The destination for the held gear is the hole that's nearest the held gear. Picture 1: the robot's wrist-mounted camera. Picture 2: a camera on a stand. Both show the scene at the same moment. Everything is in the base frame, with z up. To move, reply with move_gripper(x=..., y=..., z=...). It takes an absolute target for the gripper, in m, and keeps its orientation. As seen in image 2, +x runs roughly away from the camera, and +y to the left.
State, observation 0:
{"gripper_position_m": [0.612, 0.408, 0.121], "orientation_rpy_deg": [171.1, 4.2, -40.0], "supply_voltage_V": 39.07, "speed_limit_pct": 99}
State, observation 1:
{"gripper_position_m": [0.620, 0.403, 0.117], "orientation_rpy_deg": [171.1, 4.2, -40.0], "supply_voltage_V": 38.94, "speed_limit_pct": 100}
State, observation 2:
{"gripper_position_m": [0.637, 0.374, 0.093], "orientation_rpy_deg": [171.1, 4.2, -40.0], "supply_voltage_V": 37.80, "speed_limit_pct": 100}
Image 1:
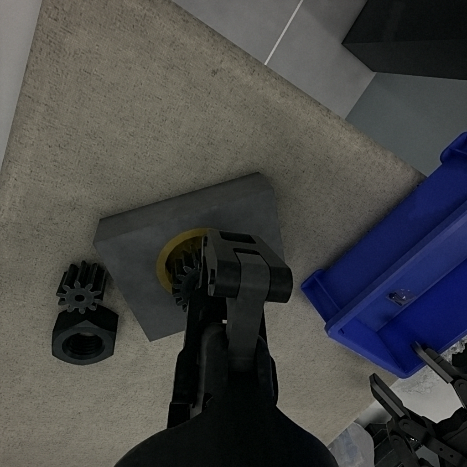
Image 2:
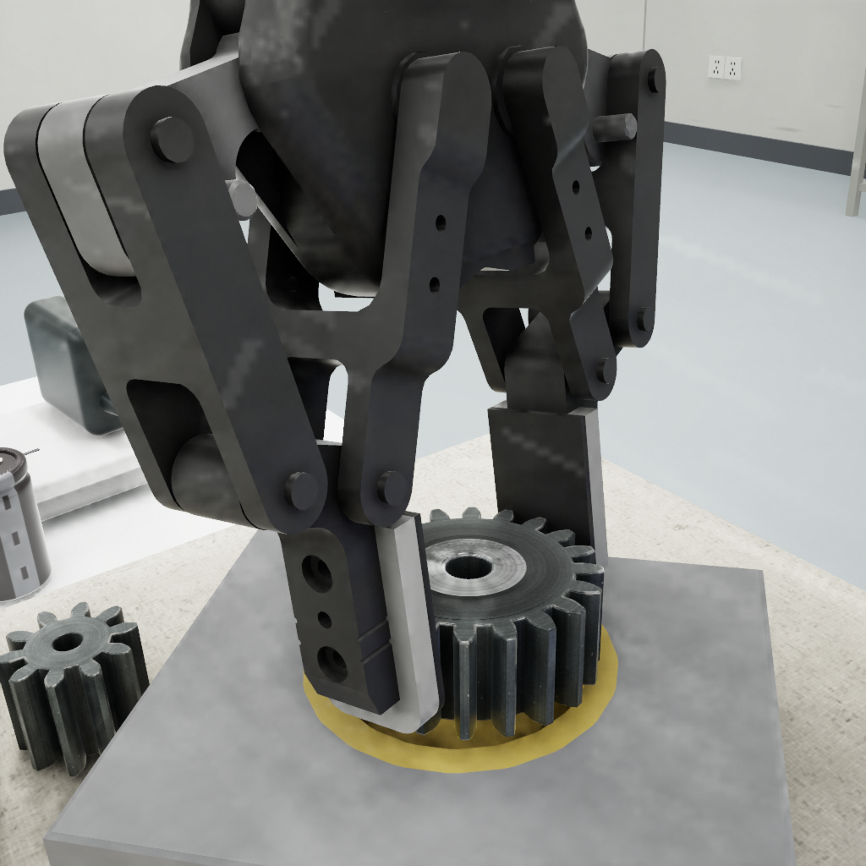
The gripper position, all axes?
[0.637, 0.374, 0.093]
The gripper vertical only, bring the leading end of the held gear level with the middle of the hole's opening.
move_gripper(x=0.637, y=0.374, z=0.090)
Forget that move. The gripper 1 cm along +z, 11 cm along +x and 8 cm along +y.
move_gripper(x=0.747, y=0.454, z=0.103)
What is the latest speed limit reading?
100%
